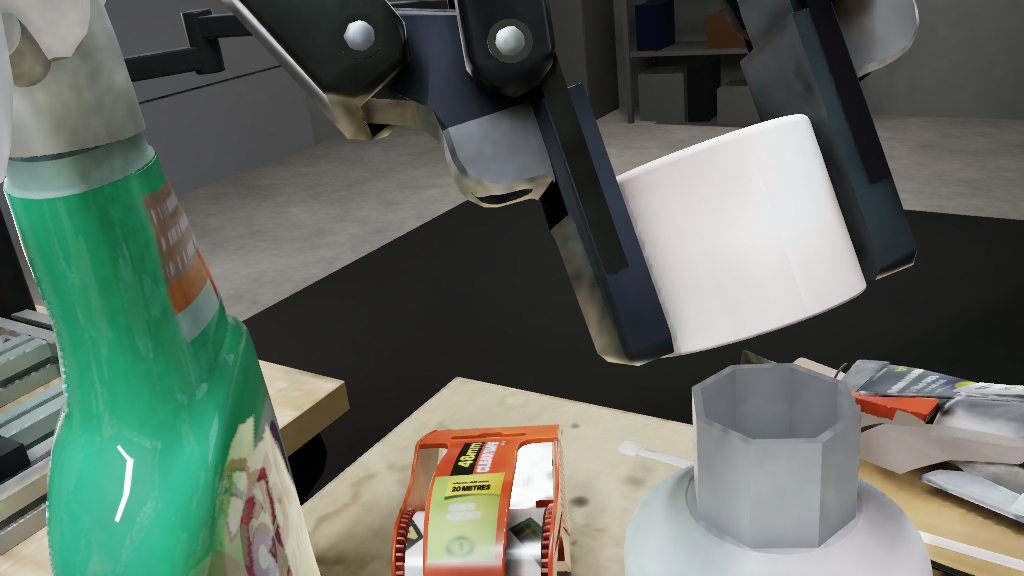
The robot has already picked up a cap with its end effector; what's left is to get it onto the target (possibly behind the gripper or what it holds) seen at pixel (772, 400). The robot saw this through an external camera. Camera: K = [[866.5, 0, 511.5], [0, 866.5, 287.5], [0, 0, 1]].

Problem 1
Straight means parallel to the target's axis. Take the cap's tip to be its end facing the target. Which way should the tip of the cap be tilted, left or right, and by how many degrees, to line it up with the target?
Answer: Left, 18 degrees

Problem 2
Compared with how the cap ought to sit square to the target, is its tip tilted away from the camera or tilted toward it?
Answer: Toward it

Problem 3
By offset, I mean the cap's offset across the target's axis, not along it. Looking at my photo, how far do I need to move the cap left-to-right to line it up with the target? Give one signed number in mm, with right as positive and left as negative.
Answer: +3 mm

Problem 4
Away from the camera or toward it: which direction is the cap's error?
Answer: Toward the camera.

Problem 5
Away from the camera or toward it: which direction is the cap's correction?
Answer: Away from the camera.
